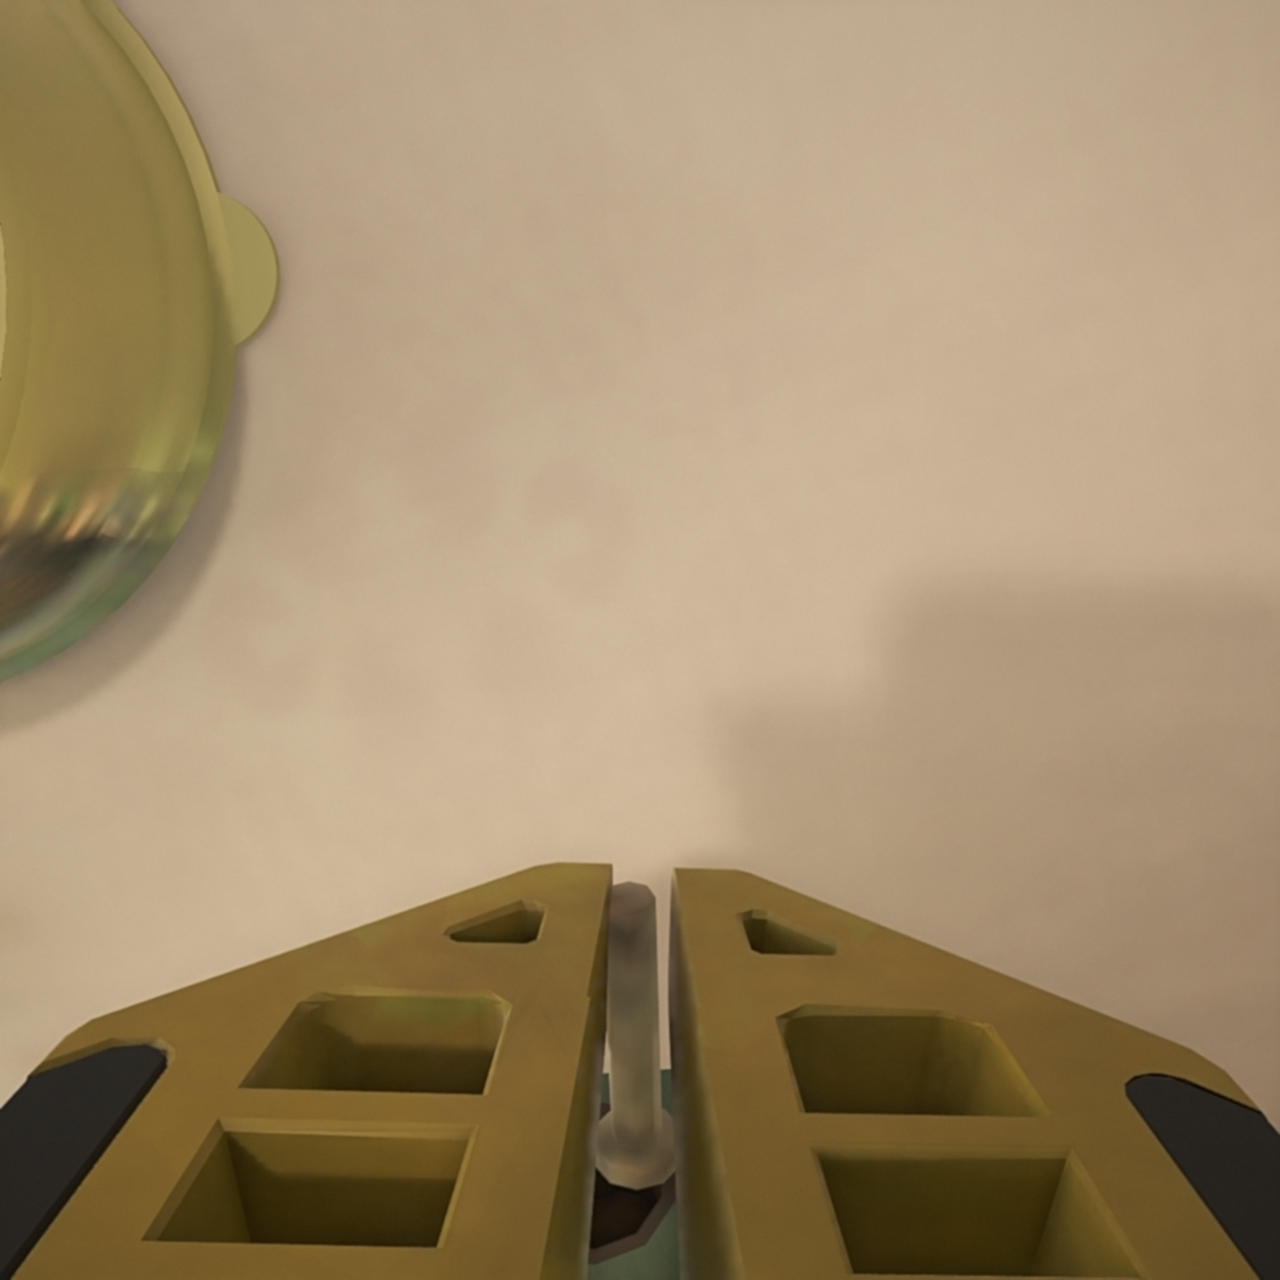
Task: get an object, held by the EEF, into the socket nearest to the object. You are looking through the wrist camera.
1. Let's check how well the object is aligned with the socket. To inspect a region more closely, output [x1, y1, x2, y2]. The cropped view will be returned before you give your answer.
[330, 770, 840, 1280]
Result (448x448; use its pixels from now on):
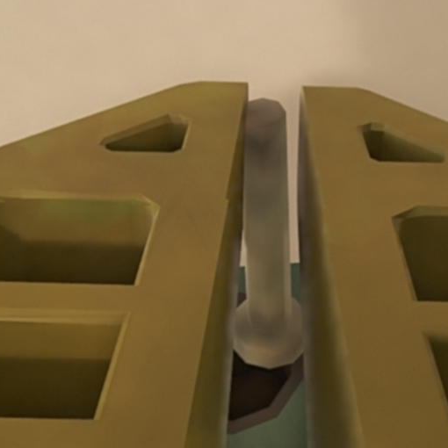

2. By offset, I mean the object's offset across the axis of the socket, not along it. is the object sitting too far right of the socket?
yes

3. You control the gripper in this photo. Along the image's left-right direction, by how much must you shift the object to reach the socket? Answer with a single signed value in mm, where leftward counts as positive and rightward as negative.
+4 mm

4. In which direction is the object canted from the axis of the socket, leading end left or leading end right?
Left

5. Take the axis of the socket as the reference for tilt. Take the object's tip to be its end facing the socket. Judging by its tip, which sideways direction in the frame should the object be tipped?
Right

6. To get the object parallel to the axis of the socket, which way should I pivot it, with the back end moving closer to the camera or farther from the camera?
Closer

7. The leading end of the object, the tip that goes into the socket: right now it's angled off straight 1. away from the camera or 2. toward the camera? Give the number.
2

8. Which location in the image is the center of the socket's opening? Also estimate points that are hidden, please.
(233, 359)

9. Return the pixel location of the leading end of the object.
(270, 339)

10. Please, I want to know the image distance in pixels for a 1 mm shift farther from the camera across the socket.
10.8

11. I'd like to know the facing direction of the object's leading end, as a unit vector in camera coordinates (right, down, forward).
[0.03, 0.91, 0.42]

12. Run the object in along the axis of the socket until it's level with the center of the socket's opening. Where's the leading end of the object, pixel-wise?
(275, 356)

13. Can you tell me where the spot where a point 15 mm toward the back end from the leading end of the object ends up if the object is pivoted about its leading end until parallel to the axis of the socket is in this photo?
(246, 253)
